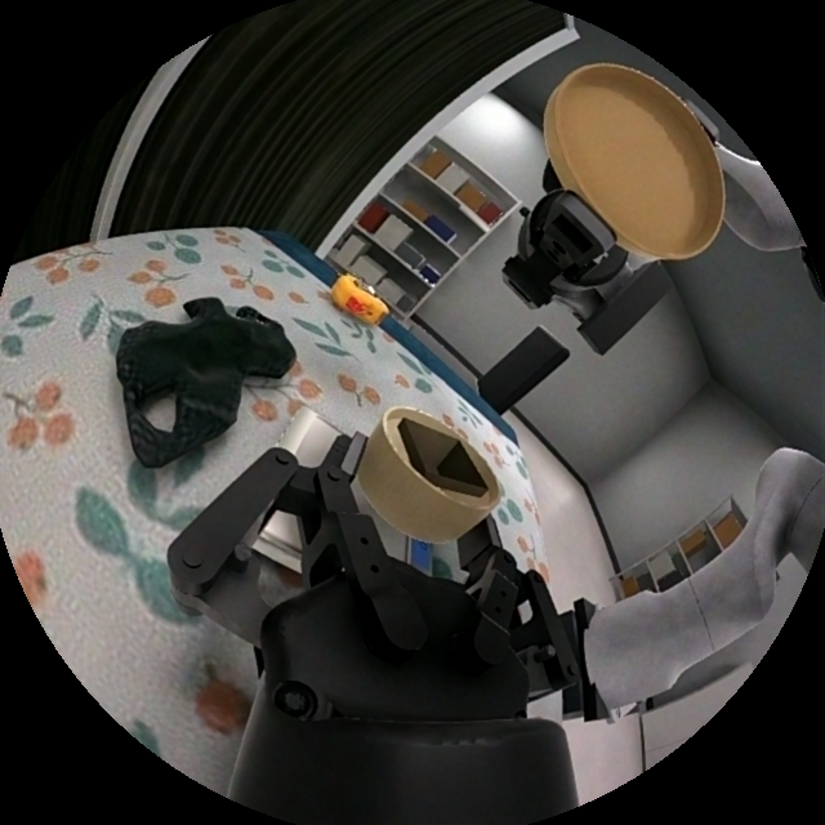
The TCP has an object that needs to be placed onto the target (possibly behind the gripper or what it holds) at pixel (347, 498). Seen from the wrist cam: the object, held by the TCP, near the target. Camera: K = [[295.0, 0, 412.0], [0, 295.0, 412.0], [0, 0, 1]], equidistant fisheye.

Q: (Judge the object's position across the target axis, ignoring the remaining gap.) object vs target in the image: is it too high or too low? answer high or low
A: low
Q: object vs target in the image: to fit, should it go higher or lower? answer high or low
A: high
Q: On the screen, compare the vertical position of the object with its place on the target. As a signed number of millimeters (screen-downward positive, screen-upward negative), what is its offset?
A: +19.2 mm
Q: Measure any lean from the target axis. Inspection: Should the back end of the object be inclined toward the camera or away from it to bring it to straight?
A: The back end should be inclined 4° toward the camera.
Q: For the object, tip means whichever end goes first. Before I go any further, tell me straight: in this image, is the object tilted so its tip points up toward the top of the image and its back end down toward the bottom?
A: No
